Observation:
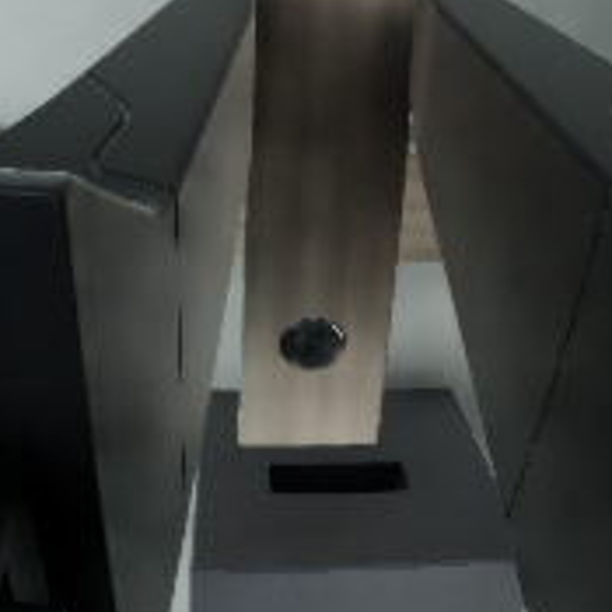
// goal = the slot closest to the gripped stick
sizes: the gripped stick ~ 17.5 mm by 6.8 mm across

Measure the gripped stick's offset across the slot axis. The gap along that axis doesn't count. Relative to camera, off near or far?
Near

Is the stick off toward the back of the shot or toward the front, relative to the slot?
Toward the front

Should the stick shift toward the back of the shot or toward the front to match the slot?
Toward the back

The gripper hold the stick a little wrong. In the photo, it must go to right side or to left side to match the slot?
Right side

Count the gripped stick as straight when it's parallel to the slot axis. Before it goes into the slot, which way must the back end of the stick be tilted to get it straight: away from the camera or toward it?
The back end must be tilted 13° away from the camera.

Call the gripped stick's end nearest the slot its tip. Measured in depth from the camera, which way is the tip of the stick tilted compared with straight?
Away from the camera
